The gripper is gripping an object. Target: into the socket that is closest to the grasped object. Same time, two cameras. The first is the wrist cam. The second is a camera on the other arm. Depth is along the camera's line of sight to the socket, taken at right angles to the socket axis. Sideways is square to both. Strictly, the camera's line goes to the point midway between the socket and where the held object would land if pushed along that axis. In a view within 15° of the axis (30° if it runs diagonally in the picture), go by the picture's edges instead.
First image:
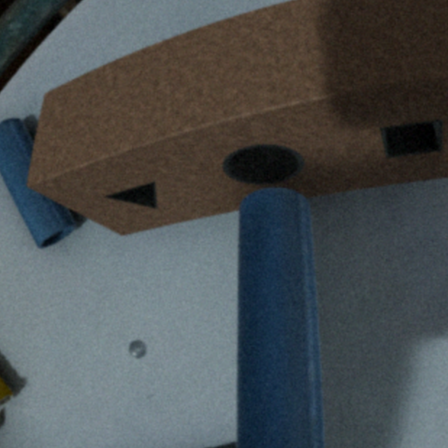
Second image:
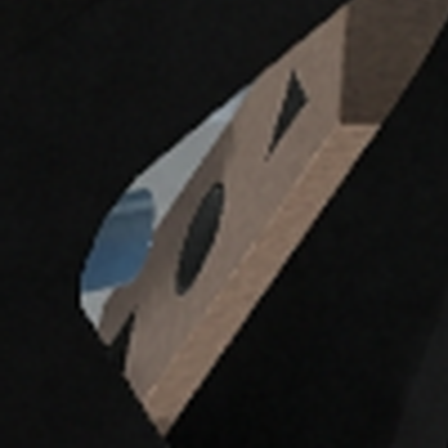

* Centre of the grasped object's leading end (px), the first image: [274, 208]
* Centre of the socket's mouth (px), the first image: [263, 165]
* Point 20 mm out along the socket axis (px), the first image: [266, 224]
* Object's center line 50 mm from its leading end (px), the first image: [279, 368]
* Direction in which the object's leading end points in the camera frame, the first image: [-0.01, -0.92, 0.38]
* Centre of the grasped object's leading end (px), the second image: [136, 234]
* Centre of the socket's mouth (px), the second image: [200, 237]
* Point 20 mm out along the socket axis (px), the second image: [113, 239]
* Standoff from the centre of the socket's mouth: 14.3 mm
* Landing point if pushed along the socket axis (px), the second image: [198, 233]
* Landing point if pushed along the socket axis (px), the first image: [272, 168]

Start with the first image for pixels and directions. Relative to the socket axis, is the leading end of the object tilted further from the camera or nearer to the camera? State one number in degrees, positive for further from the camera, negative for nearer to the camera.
12

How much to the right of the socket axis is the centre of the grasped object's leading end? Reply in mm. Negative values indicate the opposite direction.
2.7

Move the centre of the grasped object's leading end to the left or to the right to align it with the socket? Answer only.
Left

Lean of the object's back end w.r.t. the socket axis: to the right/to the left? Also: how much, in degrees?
Left, 1°

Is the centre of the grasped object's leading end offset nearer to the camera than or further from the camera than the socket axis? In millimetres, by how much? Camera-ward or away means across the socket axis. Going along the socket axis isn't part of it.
Further, 1.8 mm

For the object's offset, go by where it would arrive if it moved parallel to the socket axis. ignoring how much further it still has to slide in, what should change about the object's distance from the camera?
make it closer
